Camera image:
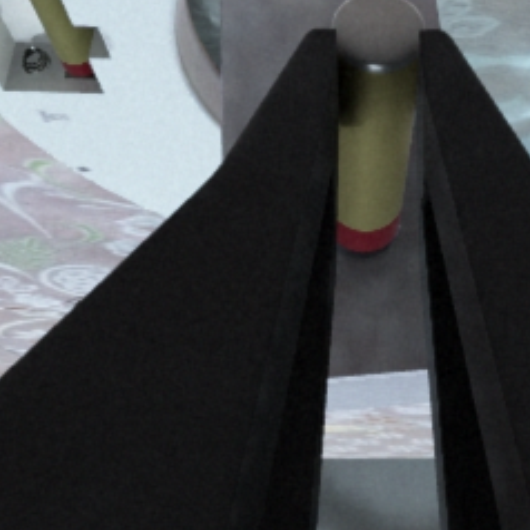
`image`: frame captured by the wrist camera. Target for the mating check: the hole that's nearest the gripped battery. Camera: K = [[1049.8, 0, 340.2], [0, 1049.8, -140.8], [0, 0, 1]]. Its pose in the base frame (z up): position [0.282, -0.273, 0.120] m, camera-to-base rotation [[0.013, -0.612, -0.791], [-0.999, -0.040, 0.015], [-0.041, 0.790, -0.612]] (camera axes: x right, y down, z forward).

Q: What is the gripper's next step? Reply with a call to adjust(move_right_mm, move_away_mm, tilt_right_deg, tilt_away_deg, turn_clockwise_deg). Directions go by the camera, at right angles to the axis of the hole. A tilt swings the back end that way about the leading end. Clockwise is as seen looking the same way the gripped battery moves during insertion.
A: adjust(-0.4, 2.3, 0, -9, 0)
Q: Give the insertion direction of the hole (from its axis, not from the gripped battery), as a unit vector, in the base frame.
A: [-1.00, 0.00, 0.00]
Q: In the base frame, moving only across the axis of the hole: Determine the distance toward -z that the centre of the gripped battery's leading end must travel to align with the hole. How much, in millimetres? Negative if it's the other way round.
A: +2
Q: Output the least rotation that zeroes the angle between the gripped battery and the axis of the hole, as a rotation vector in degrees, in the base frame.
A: [0, -9, 0]
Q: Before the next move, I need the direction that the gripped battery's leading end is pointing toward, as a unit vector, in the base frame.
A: [-0.99, 0.01, 0.15]
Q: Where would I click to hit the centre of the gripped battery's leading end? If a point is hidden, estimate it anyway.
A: [362, 223]
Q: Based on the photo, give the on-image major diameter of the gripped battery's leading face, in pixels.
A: 68
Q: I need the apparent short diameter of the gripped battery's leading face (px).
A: 63
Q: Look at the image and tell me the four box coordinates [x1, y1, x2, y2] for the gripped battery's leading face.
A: [328, 191, 396, 255]
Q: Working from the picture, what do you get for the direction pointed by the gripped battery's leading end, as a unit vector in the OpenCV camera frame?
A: [-0.03, 0.72, 0.69]
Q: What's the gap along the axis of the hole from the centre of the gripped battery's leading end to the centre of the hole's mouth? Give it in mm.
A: 4 mm
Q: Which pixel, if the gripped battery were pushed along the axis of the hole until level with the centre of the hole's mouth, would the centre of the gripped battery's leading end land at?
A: [361, 233]
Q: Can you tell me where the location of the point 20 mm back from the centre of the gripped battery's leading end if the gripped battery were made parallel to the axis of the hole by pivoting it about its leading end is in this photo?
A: [367, 168]
